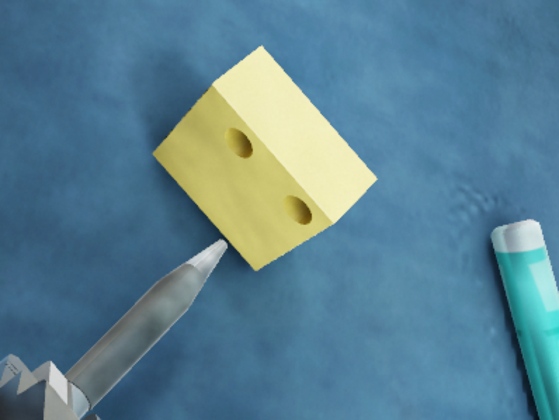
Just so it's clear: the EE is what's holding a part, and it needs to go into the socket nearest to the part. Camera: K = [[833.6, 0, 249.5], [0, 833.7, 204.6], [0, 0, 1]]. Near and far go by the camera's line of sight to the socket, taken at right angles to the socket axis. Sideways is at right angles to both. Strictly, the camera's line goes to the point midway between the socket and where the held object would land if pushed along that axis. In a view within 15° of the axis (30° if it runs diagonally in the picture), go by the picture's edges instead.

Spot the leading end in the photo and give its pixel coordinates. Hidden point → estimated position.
(222, 244)

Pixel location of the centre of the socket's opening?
(297, 210)

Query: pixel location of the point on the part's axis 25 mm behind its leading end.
(162, 306)

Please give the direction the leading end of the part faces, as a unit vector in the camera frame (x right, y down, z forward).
[0.55, -0.55, 0.63]

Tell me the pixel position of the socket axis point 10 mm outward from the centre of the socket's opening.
(274, 232)

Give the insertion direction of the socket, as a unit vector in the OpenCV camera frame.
[0.61, -0.57, 0.54]

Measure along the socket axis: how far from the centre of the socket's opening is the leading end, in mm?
22.2 mm

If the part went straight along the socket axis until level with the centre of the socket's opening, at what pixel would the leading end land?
(275, 194)

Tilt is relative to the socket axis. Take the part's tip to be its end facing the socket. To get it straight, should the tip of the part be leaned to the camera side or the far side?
Lean it 6° to the camera side.

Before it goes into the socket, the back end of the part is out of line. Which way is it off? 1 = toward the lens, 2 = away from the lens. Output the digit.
1

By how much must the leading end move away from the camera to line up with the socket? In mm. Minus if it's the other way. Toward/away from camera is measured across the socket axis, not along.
-2.4

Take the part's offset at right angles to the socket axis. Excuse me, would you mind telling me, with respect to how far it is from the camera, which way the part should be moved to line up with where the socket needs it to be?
Nearer the camera
